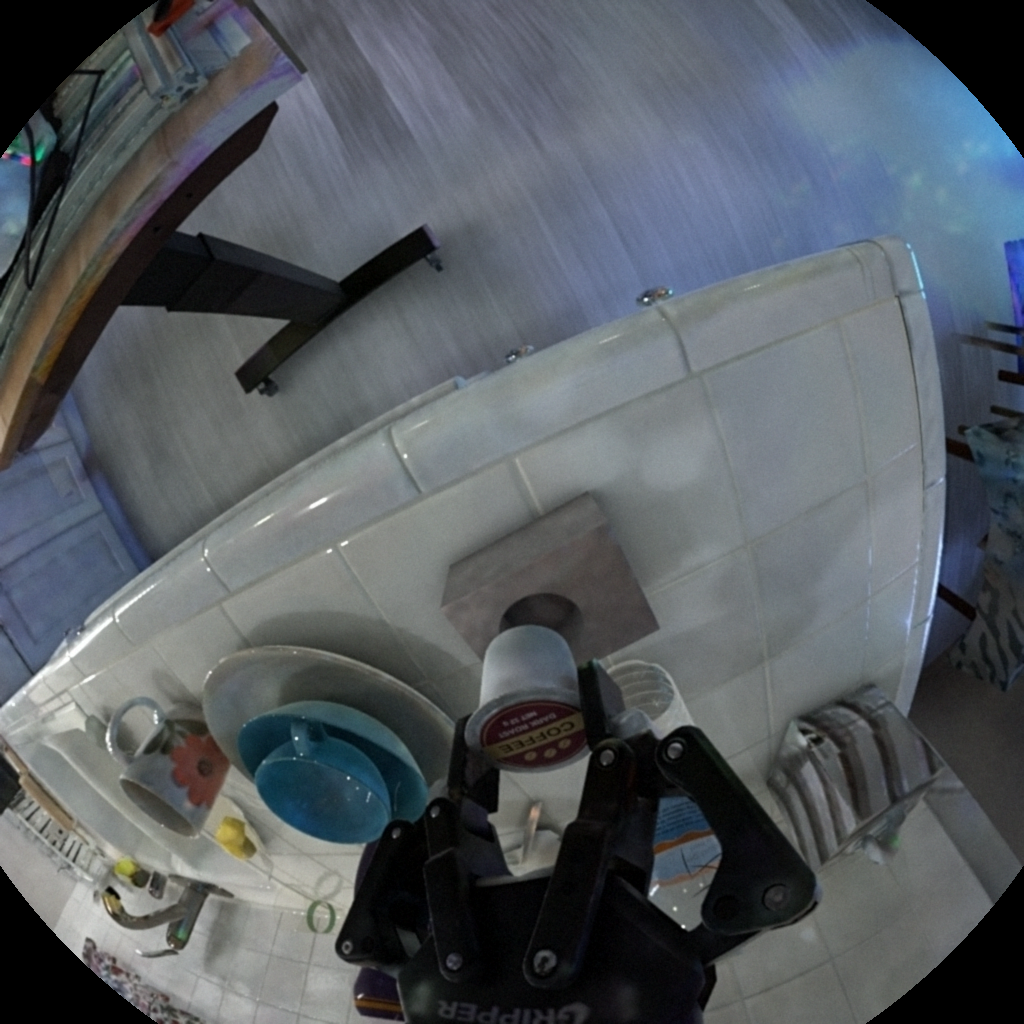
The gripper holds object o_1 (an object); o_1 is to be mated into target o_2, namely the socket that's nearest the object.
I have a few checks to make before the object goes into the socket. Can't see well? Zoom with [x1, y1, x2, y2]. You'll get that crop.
[390, 500, 660, 770]
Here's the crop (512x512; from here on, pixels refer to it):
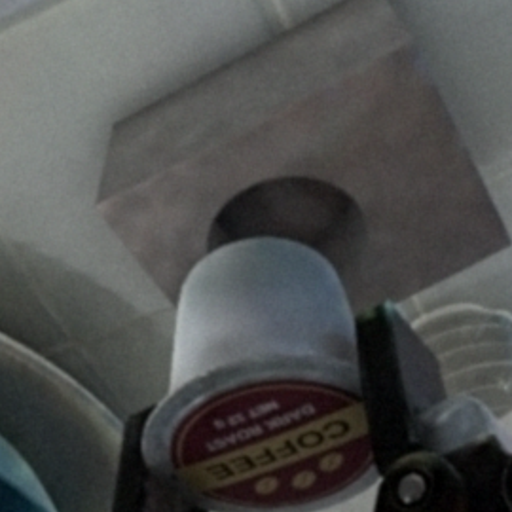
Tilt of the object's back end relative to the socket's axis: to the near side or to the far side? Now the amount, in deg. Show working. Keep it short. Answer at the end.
Leading end at [260, 297]
30 mm back along its center line: [271, 391]
If it were straight, that would be at [269, 388]
The difference has a component of 3.0 px to the far side
At about 3.31 px/mm, that's 3.0 / 3.31 = 0.9 mm
Its back end leans asin(0.9 / 30) = 2° that way, so its leading end points to the near side
Answer: 2 degrees to the far side
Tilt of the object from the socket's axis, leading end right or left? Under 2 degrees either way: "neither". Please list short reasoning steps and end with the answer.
Leading end at [260, 297]
30 mm back along its center line: [271, 391]
If it were straight, that would be at [269, 388]
The difference has a component of 1.5 px right
At about 4.93 px/mm, that's 1.5 / 4.93 = 0.3 mm
Its back end leans asin(0.3 / 30) = 1° that way, so its leading end points left
Answer: neither
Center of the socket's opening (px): [288, 245]
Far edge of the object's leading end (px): [268, 352]
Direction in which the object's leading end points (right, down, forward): [-0.04, -0.37, 0.93]
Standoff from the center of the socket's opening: 20.1 mm
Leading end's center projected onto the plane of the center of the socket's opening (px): [256, 247]
